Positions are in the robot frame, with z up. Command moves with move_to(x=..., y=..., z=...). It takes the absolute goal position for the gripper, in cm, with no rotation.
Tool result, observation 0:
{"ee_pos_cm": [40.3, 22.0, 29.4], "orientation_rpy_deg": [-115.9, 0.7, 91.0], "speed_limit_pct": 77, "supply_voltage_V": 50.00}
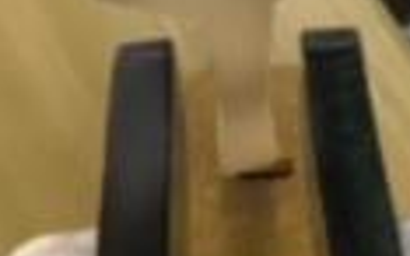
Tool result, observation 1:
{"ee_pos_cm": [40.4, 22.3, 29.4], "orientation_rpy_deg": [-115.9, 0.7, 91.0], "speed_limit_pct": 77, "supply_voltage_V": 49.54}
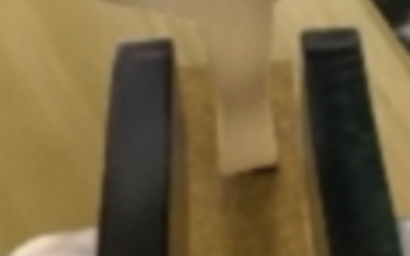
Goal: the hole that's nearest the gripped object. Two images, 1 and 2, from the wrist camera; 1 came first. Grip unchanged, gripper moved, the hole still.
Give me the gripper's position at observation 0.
[40.3, 22.0, 29.4]
